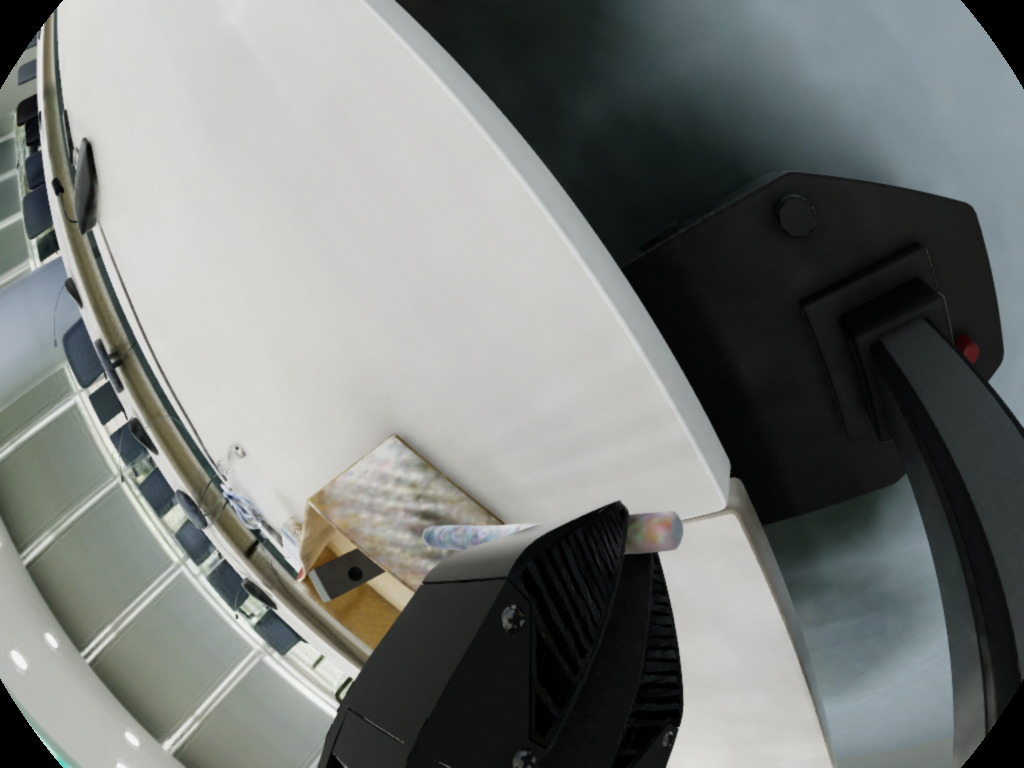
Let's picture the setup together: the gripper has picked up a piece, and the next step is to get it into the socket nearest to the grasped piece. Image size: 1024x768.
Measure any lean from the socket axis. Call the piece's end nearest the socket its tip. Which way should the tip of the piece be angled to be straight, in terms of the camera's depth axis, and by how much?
Toward the camera, 6°
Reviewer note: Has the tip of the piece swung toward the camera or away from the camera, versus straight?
The tip has swung 6° away from the camera.
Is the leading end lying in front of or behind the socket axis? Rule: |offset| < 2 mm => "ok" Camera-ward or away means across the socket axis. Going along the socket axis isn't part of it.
Behind
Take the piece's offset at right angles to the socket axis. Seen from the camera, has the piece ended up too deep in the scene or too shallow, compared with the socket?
Too deep
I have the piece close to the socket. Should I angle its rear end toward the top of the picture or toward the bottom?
Top
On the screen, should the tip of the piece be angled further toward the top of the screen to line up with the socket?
No
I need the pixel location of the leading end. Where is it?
(430, 536)
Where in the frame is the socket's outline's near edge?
(349, 576)
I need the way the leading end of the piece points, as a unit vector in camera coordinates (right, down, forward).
[-0.57, 0.30, 0.76]
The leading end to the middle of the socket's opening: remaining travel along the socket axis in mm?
Unclear from nearly end-on: roughly 149 to 186 mm. A side view would help.
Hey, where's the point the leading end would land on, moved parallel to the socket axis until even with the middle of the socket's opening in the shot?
(361, 571)
